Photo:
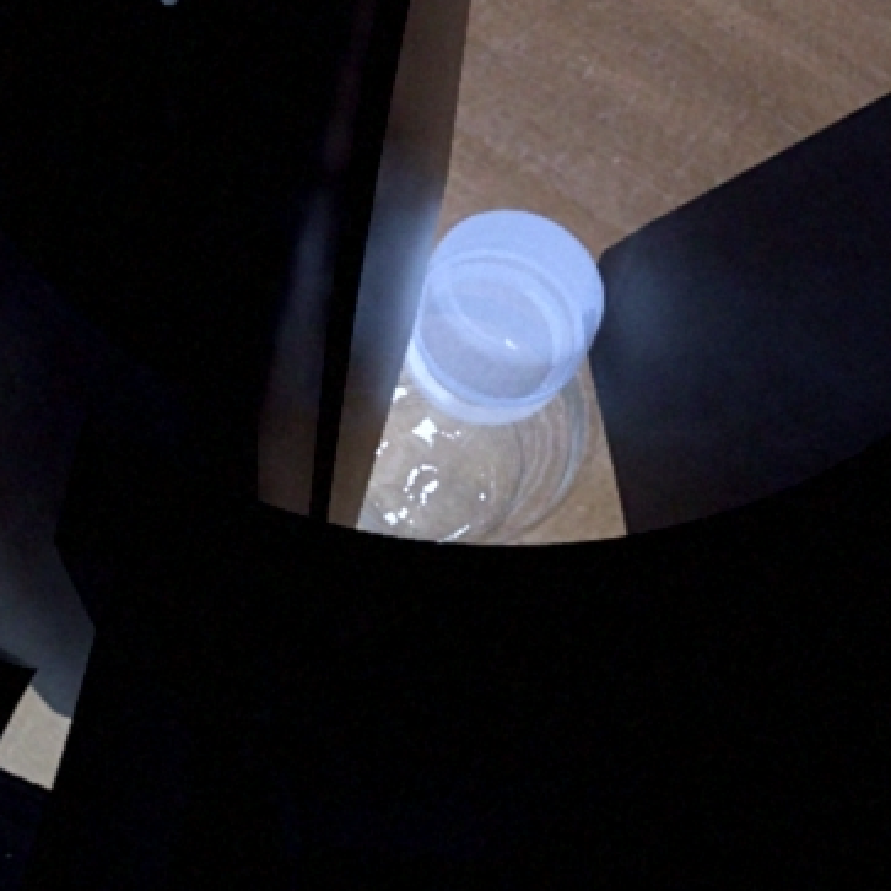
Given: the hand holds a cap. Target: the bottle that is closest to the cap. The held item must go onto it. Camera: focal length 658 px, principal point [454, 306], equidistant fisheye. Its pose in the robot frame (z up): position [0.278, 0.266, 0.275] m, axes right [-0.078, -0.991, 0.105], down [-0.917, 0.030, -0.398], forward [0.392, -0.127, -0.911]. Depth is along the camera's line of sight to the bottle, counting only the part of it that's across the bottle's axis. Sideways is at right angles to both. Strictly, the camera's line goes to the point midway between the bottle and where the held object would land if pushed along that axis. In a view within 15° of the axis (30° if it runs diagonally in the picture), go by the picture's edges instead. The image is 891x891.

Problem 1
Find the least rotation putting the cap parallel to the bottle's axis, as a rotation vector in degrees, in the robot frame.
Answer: [-4, -5, 0]

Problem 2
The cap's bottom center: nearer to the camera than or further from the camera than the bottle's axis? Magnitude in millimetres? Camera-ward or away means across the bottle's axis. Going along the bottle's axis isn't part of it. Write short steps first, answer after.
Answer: Bottom at [499, 324], bottle at [488, 338]
Gap along the axis ≈ 7.9 mm
Pushed straight on, it lands at [491, 341]
Its miss has a component of 1.8 px nearer to the camera
Scale that way ≈ 5.5 px/mm
Offset = 1.8 / 5.5 = 0.3 mm
=> Nearer, 0.3 mm

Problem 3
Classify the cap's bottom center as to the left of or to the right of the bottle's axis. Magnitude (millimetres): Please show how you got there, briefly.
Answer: Bottom at [499, 324], bottle at [488, 338]
Gap along the axis ≈ 7.9 mm
Pushed straight on, it lands at [491, 341]
Its miss has a component of 3.9 px to the right
Scale that way ≈ 5.95 px/mm
Offset = 3.9 / 5.95 = 0.7 mm
=> Right, 0.7 mm

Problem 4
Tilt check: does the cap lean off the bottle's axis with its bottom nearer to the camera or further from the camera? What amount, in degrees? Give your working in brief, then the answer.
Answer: Bottom at [499, 324]
10 mm back along its center line: [514, 293]
If it were straight, that would be at [510, 298]
The difference has a component of 6.3 px further from the camera
At about 6.21 px/mm, that's 6.3 / 6.21 = 1.0 mm
Its rear end leans asin(1.0 / 10) = 6° that way, so its bottom points nearer to the camera
=> Nearer, 6°

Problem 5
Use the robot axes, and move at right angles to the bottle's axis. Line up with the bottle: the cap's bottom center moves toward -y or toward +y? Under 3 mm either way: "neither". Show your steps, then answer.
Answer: Move to the right ≈ -0.7 mm, along [-0.47, -0.88, 0.00]
Move further from the camera ≈ 0.3 mm, along [0.88, -0.47, 0.00]
y: -0.7 × -0.88 + 0.3 × -0.47 = 0.5 mm
=> neither
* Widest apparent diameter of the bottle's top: 175 px
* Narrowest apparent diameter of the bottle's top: 162 px
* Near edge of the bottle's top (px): [453, 417]
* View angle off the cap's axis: 30°
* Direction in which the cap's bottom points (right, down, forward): [-0.17, 0.47, 0.87]
